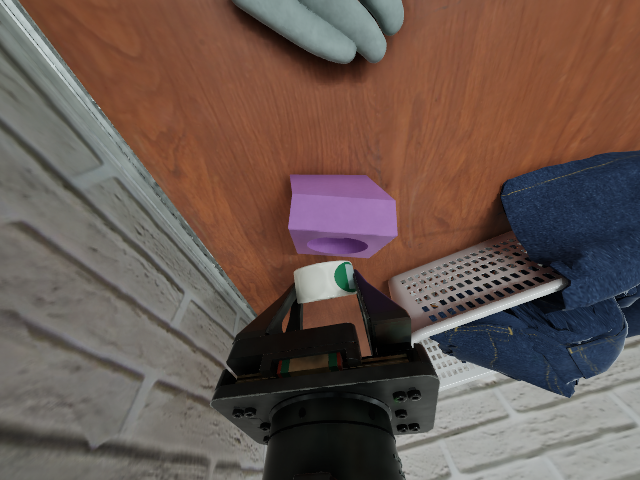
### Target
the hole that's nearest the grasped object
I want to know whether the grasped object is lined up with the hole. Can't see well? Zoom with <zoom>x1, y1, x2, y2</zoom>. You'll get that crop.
<zoom>230, 210, 380, 360</zoom>
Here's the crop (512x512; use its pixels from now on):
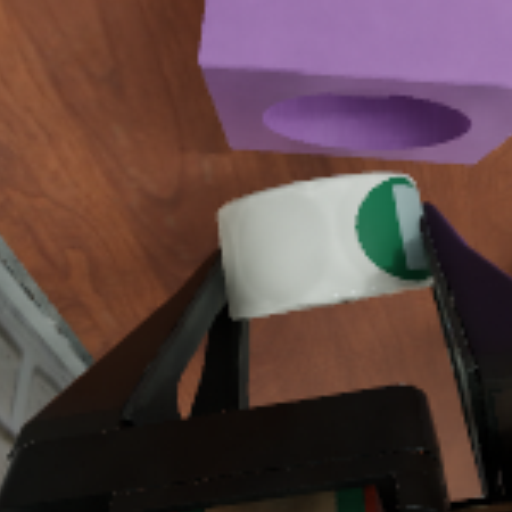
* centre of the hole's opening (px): [365, 125]
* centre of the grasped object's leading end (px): [315, 195]
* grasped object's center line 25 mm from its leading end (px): [331, 290]
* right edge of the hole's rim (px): [469, 130]
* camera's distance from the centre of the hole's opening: 17.7 cm
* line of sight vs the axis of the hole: 74°
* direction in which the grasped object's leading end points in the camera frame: [-0.16, -0.94, 0.29]
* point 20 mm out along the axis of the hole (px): [362, 199]
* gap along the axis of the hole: 18.5 mm
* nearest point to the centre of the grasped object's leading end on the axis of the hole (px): [362, 193]
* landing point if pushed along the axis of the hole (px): [319, 130]
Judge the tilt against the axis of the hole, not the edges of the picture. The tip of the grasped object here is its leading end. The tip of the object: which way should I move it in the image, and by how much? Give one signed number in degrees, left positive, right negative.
-13°
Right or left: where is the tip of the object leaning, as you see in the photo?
left
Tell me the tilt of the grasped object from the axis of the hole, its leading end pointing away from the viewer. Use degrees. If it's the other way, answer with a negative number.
-1
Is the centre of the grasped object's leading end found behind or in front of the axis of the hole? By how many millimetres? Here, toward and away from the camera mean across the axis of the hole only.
Hard to tell from this view: somewhere between 2.0 mm behind and 16.0 mm behind. I'd look again from closer, or from another side.
